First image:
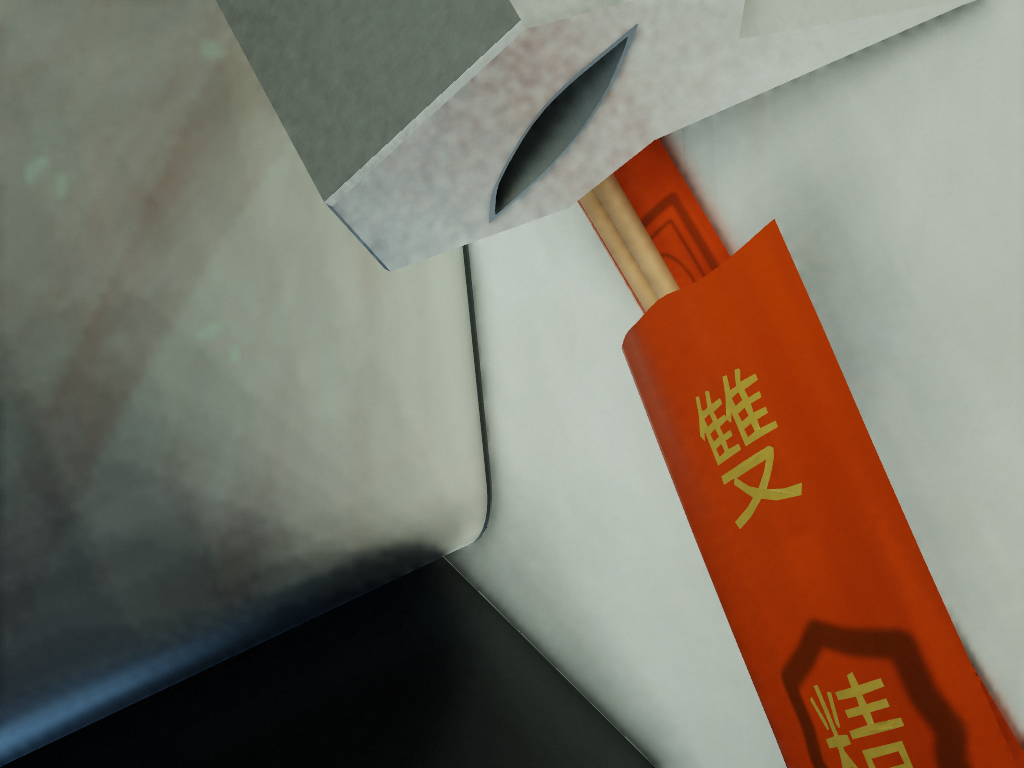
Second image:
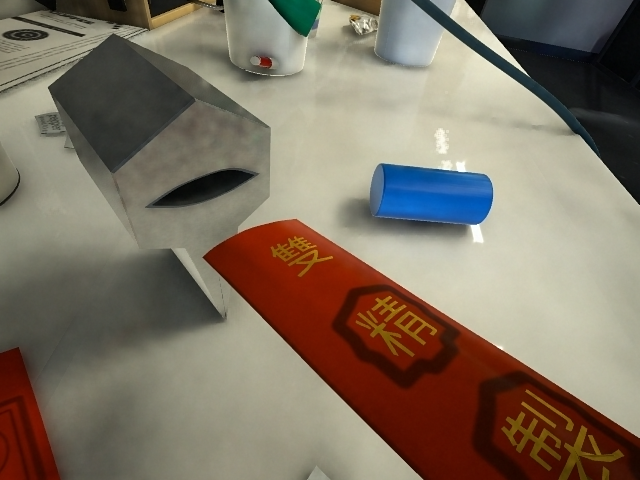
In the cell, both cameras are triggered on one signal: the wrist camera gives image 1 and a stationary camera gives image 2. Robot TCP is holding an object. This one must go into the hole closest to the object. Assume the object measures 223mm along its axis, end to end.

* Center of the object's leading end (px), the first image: (686, 284)
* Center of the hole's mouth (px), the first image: (551, 136)
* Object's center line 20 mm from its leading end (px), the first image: (771, 489)
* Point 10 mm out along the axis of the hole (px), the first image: (603, 226)
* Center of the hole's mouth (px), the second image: (208, 187)
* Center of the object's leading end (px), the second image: (252, 234)
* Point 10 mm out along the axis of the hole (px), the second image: (227, 207)
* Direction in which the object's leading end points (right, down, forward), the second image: [-0.67, -0.45, 0.59]
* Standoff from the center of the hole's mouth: 0.018 m
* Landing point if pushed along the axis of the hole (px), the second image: (214, 196)
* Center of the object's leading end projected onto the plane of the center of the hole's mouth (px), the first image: (587, 117)

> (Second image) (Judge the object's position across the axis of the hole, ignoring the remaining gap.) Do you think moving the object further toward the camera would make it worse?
No

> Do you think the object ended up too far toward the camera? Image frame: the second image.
No

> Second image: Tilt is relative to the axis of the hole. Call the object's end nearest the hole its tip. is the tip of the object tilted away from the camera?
yes

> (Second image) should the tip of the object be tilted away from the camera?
no

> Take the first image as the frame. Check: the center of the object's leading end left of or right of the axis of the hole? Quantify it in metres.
0.004 m right
